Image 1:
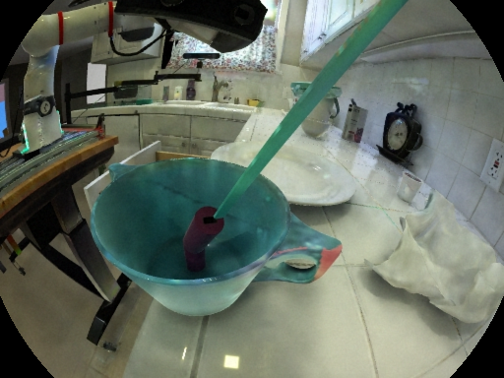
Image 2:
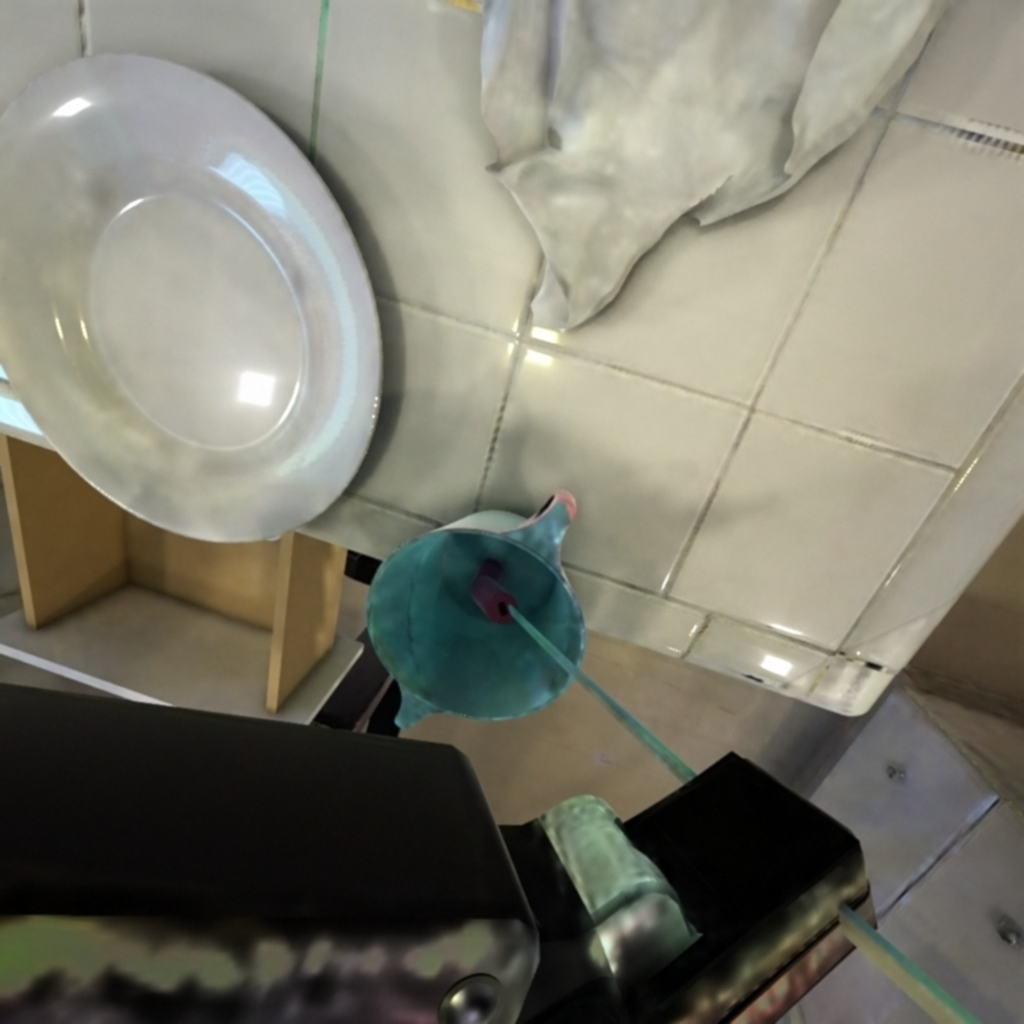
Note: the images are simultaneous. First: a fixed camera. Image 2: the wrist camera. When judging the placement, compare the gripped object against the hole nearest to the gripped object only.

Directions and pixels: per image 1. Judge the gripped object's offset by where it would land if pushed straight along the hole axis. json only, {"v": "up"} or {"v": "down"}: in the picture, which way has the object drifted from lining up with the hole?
{"v": "down"}
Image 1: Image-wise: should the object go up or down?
Up
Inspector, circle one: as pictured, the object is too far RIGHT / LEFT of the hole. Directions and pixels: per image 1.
Right
